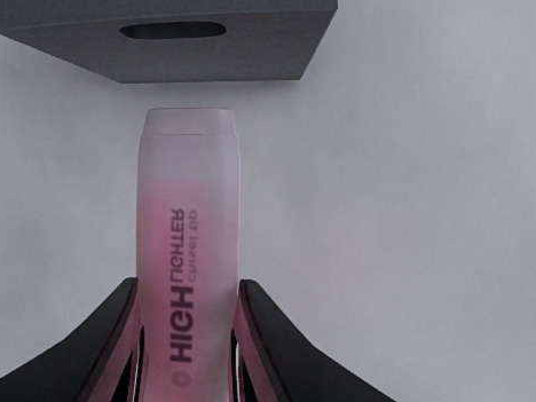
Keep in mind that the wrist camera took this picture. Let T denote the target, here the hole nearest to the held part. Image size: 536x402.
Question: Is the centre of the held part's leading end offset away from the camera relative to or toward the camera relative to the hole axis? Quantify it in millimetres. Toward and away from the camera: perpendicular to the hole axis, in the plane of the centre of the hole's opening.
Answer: 1.7 mm toward
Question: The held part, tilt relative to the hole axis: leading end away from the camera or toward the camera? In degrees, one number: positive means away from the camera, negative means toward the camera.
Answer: 0.8
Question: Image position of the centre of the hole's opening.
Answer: [172, 31]
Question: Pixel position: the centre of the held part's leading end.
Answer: [189, 109]
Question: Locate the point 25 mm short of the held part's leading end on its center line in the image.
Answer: [188, 214]
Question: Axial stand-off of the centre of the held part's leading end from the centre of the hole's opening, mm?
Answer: 19.5 mm
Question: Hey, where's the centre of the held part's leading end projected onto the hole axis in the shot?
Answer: [172, 109]
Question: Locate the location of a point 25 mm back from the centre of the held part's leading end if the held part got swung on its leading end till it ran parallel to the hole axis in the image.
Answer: [189, 214]
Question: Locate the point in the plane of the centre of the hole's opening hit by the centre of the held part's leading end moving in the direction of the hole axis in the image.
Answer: [190, 29]
